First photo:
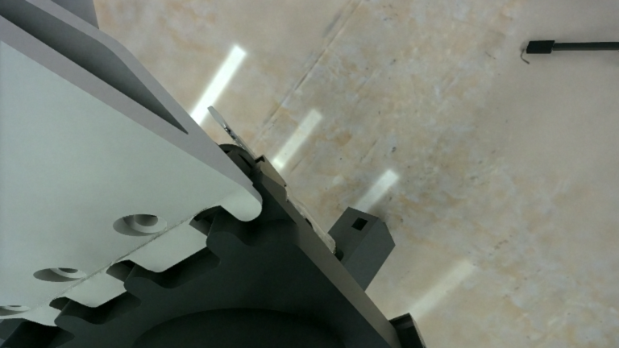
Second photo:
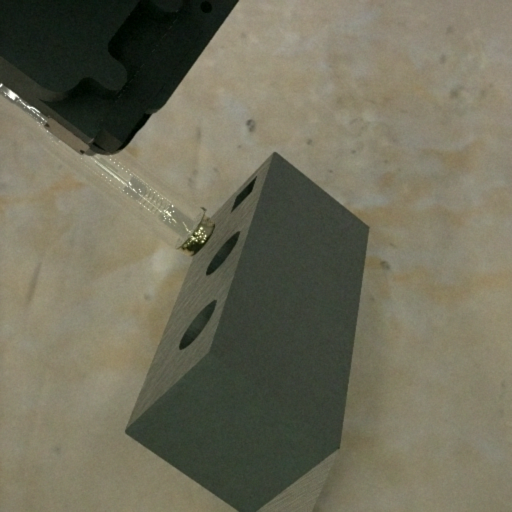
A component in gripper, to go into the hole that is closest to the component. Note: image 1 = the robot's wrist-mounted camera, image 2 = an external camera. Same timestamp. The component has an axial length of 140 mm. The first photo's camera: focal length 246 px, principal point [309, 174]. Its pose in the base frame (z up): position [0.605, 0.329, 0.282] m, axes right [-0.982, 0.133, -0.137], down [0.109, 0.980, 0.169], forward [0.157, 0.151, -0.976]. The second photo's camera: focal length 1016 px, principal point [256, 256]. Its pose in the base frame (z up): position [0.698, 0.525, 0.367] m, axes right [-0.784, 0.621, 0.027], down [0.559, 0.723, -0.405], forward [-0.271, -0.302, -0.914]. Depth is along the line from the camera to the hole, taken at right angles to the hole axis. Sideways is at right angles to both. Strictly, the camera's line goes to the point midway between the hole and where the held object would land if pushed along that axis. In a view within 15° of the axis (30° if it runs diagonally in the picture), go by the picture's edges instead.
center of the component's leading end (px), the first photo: [330, 250]
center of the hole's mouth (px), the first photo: [334, 256]
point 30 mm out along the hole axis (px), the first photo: [317, 235]
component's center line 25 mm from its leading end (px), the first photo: [315, 233]
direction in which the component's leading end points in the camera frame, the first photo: [0.50, 0.70, 0.51]
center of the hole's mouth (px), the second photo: [223, 253]
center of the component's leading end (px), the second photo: [204, 242]
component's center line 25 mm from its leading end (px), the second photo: [136, 190]
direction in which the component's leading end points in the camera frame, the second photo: [0.77, 0.59, 0.25]
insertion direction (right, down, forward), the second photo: [0.77, 0.59, 0.23]
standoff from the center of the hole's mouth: 6 mm
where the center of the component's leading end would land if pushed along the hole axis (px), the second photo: [220, 254]
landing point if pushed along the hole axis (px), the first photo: [334, 254]

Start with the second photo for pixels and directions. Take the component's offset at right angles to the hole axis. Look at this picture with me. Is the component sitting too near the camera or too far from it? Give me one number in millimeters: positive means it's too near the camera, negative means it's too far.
-1 mm

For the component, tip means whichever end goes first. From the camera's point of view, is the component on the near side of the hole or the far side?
The far side.

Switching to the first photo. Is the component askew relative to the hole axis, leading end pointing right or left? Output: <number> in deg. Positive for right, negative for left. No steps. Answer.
0
